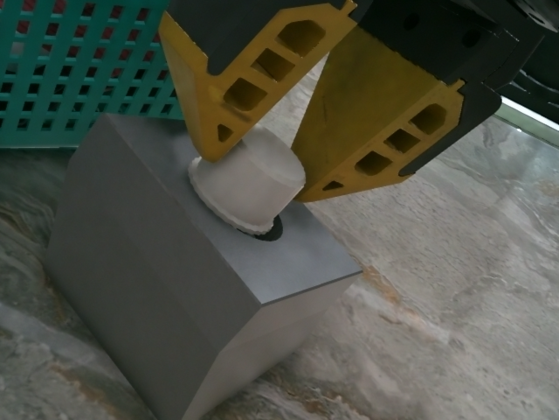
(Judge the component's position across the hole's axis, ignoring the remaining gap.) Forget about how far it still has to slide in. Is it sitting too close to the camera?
Yes

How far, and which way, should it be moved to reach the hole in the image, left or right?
2.7 mm right
